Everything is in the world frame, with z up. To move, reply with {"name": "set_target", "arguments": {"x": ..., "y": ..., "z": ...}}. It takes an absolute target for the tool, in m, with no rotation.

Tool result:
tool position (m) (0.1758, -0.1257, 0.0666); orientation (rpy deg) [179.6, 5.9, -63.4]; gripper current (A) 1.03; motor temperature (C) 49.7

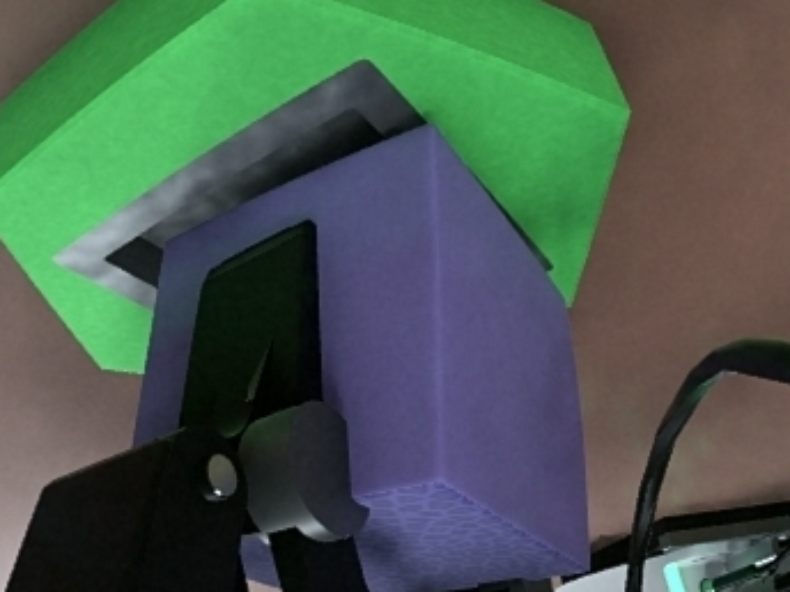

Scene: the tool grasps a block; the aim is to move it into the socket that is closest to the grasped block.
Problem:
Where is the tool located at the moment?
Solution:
(0.1758, -0.1257, 0.0666)
